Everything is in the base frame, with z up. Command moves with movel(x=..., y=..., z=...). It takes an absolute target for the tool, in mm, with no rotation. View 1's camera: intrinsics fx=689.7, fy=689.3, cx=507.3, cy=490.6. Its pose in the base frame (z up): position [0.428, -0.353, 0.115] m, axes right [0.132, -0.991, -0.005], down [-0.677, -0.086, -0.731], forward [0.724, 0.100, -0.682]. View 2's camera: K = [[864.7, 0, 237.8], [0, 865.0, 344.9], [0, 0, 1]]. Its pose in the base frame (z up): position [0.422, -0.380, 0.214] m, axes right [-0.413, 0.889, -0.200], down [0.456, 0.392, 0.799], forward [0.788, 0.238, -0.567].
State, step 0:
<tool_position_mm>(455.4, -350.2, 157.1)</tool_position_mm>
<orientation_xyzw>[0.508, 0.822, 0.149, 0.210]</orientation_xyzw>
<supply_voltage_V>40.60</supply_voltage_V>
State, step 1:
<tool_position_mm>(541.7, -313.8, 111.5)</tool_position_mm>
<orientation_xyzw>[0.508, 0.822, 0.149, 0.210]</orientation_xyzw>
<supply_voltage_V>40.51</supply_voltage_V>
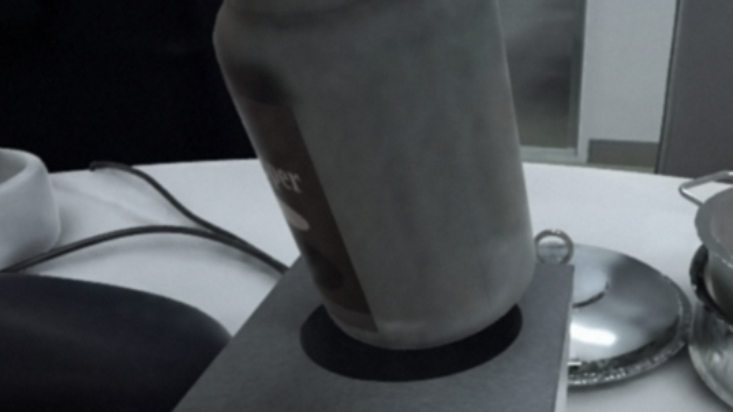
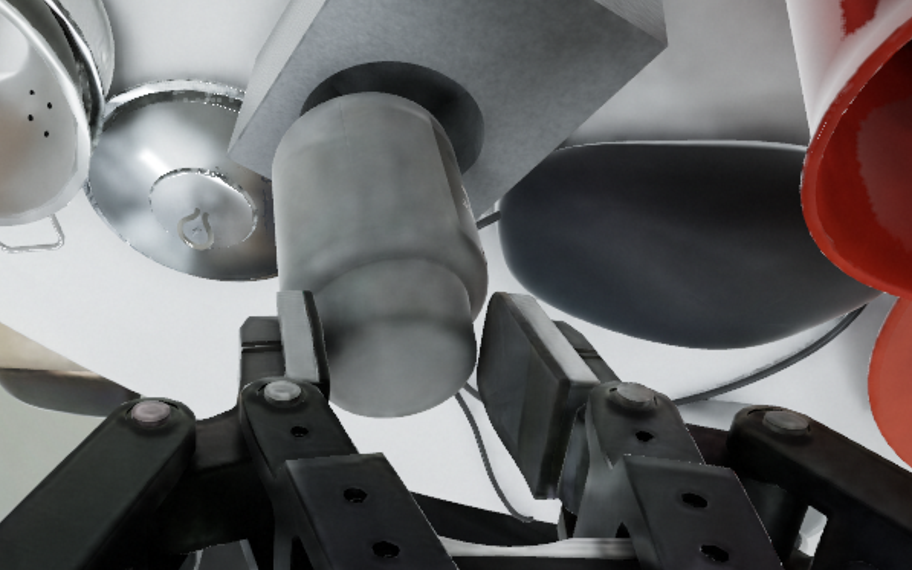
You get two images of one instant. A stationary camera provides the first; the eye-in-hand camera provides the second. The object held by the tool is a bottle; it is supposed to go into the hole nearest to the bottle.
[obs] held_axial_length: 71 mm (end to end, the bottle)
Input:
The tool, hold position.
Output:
movel(x=541.7, y=-313.8, z=111.5)

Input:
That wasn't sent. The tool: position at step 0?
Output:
(455.4, -350.2, 157.1)

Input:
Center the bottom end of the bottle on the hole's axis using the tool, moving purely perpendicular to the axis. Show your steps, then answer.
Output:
Now at (541.7, -313.8, 111.5)
Move by (-7.7, 2.8, 0.0)
x: 541.7 - 7.7 = 534.0
y: -313.8 + 2.8 = -311.0
z: 111.5 + 0.0 = 111.5
Answer: movel(x=534.0, y=-311.0, z=111.5)

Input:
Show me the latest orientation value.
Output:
[0.508, 0.822, 0.149, 0.210]
